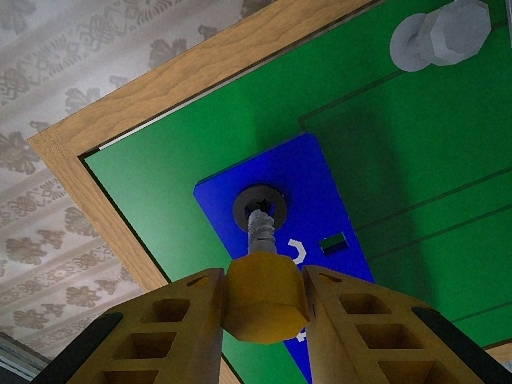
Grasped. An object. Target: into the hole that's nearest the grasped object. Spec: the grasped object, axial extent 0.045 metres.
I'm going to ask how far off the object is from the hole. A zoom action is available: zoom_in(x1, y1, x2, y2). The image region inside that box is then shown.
zoom_in(210, 190, 330, 310)
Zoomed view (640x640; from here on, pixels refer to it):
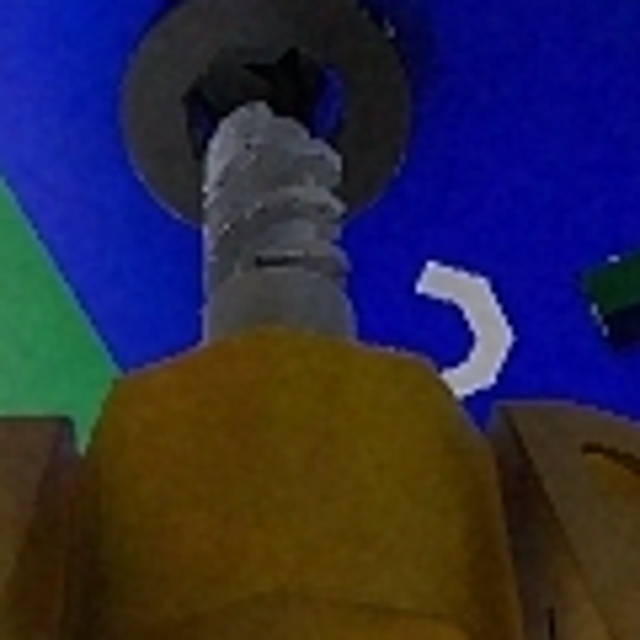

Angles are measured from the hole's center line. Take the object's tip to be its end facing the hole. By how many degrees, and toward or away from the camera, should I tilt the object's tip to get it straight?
17 degrees, away from the camera.

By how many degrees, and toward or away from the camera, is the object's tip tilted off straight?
17 degrees, toward the camera.

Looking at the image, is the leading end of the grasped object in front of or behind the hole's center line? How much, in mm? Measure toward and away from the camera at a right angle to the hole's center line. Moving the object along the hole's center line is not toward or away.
0.4 mm in front
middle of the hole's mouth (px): (267, 116)
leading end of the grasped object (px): (271, 142)
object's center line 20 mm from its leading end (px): (278, 348)
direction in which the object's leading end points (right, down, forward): [-0.01, -0.62, 0.79]
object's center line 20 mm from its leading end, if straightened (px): (277, 279)
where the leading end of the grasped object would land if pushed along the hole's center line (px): (270, 111)
